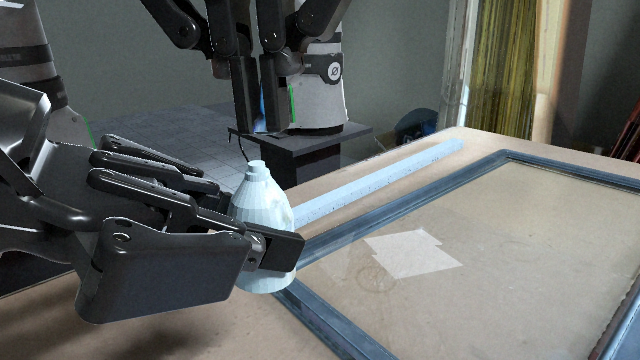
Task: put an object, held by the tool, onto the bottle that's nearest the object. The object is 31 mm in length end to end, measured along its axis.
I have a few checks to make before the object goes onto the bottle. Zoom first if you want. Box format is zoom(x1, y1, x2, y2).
zoom(230, 80, 330, 180)
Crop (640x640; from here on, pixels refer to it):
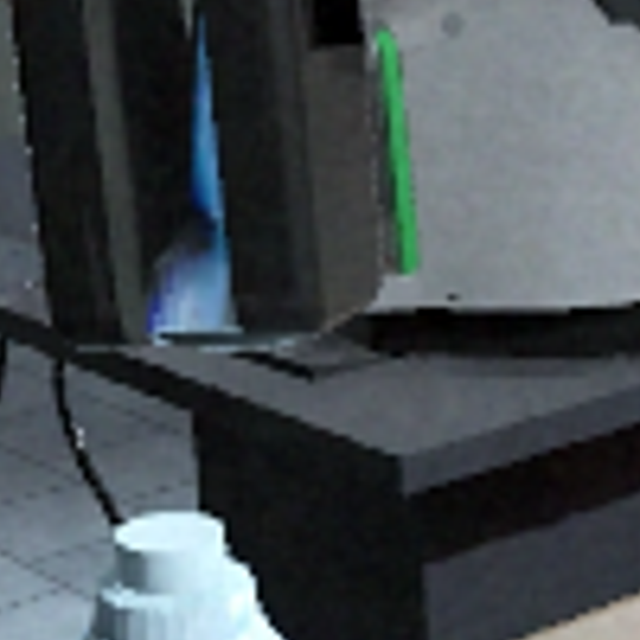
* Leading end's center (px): [219, 338]
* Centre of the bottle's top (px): [169, 531]
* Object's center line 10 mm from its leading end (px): [219, 217]
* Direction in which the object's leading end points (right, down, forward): [0.00, 1.00, -0.01]
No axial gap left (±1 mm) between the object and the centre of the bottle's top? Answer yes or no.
No
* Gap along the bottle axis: 15.0 mm
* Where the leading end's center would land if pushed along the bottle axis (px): [231, 509]
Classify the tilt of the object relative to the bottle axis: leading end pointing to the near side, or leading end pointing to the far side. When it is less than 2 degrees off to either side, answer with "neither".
Near side
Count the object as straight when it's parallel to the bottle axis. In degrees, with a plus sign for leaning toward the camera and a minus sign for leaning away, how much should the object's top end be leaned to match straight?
+24°
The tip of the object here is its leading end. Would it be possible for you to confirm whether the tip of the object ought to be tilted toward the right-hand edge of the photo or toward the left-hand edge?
It ought to be tilted toward the right-hand edge.
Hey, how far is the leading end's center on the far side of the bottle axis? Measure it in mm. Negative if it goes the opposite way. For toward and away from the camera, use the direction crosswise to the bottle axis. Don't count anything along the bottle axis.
4.2
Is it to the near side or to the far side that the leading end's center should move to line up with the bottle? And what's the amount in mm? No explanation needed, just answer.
4.2 mm to the near side
